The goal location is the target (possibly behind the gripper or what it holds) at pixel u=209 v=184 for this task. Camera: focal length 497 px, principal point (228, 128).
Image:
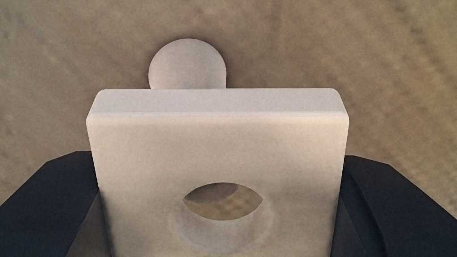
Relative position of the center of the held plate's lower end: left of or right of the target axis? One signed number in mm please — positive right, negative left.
+2.2
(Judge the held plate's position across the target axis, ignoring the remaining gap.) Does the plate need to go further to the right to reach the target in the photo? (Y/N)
N
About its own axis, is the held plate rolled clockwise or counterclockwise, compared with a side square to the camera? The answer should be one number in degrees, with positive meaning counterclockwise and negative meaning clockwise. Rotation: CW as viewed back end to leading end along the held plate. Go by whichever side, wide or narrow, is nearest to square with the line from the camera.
+1.0
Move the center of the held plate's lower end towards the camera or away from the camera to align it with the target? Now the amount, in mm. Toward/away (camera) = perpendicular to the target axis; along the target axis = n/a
Away, 3.3 mm
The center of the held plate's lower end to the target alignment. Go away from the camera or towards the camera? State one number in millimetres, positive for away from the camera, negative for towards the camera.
+3.3
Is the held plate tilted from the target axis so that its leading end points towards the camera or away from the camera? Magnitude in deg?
Towards, 2.7°
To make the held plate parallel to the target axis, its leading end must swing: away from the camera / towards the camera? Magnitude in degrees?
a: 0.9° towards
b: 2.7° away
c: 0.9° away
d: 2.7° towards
b
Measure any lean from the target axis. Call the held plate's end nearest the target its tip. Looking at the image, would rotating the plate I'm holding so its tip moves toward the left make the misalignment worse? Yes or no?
No
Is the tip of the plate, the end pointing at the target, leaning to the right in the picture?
Yes
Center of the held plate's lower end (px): (220, 185)
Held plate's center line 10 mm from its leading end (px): (220, 220)
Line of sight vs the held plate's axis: 39.4°
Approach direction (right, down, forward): [-0.15, -0.48, 0.87]
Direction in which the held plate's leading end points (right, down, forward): [-0.01, -0.54, 0.84]
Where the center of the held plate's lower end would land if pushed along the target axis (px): (217, 170)
